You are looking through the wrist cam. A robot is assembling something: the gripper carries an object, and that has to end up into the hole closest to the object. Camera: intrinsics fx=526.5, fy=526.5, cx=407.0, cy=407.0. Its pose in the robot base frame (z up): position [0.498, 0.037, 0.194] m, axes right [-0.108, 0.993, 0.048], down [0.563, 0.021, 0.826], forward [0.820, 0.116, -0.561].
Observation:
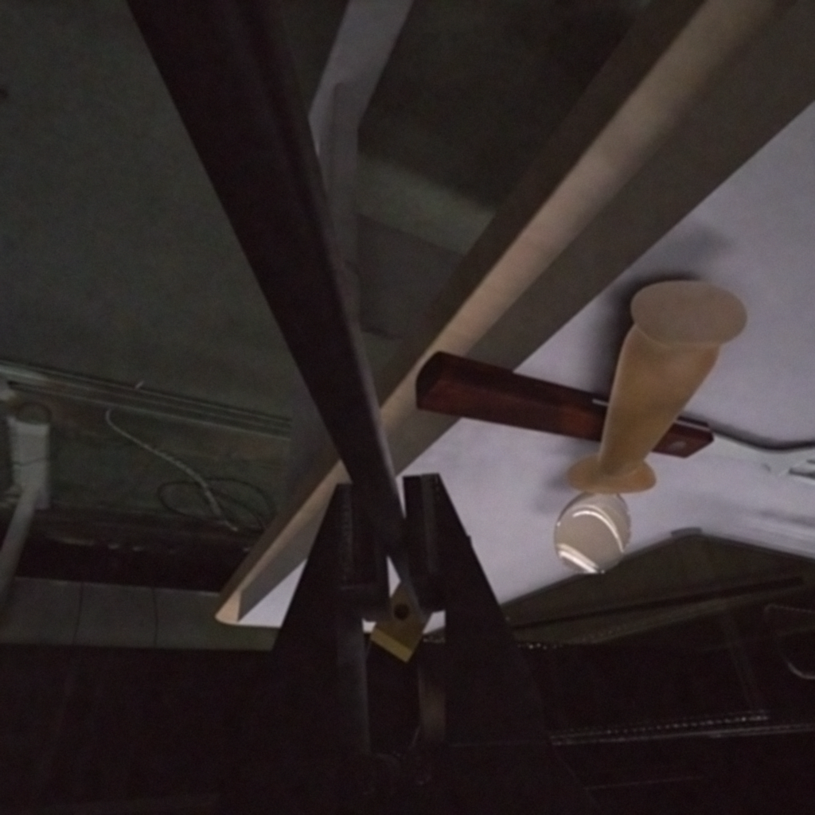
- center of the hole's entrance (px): (401, 611)
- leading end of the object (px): (423, 618)
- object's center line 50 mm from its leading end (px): (416, 598)
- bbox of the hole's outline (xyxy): [393, 602, 409, 619]
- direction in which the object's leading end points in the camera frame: [0.07, 0.48, 0.87]
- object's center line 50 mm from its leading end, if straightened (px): (443, 582)
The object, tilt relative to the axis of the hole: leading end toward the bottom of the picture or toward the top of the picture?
up
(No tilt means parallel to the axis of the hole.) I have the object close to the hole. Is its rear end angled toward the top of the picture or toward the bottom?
Bottom
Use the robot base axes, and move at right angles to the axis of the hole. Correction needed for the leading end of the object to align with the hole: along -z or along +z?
-z
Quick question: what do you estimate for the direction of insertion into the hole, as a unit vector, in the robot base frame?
[1.00, 0.00, 0.00]
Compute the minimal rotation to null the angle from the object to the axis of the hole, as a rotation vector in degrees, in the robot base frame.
[0, -5, -11]
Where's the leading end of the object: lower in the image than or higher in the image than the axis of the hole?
lower
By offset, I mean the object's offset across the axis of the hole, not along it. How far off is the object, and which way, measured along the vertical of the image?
3.0 mm toward the bottom
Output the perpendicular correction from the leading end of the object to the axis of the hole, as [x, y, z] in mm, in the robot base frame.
[0.0, -8.5, -3.4]
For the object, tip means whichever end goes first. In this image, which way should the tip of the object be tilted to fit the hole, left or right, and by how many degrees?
Left, 10.3 degrees
